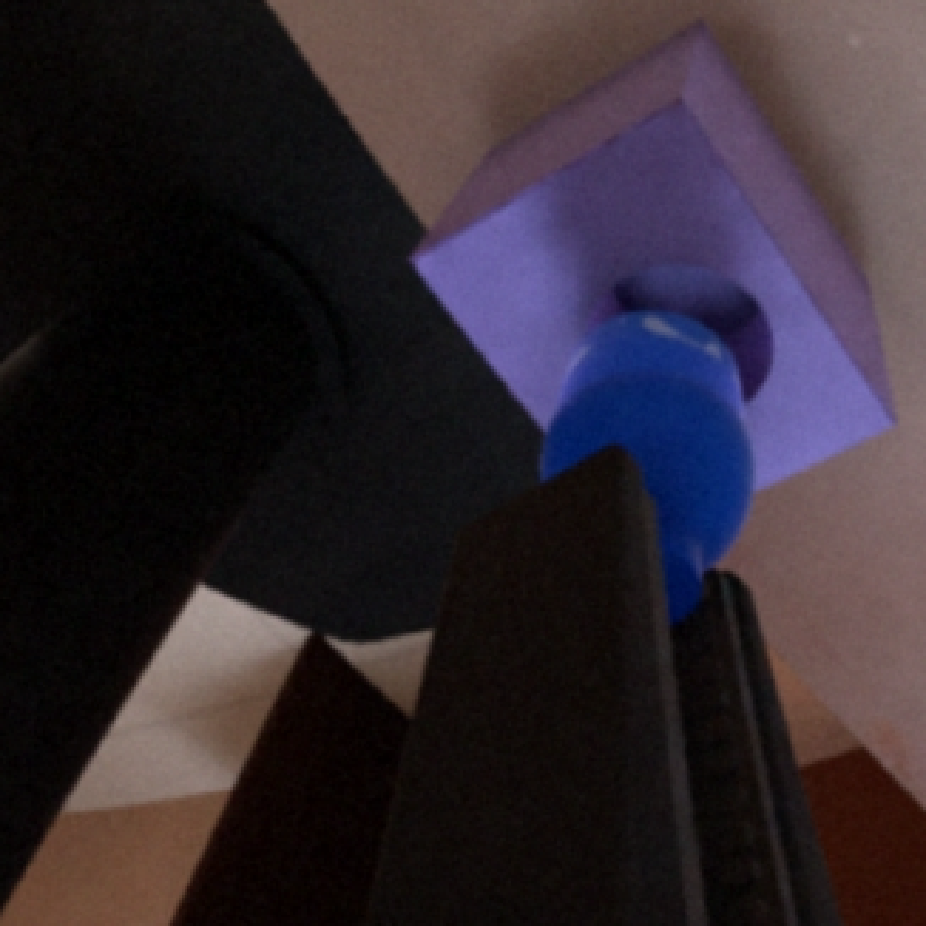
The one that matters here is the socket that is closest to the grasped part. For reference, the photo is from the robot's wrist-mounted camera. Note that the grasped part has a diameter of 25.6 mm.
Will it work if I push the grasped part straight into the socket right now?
No. Swing the grasped part's back end 4° left, pivoting on its leading end. Move the grasped part 2.9 mm right. Then push it straight in.
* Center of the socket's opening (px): [679, 348]
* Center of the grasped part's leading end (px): [652, 383]
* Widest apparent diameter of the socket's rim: 188 px
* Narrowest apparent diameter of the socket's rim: 159 px
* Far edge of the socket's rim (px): [666, 423]
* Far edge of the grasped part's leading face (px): [642, 452]
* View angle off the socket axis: 31°
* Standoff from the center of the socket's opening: 9.4 mm
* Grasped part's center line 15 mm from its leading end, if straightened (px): [641, 448]
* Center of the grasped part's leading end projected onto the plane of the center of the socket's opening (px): [659, 348]
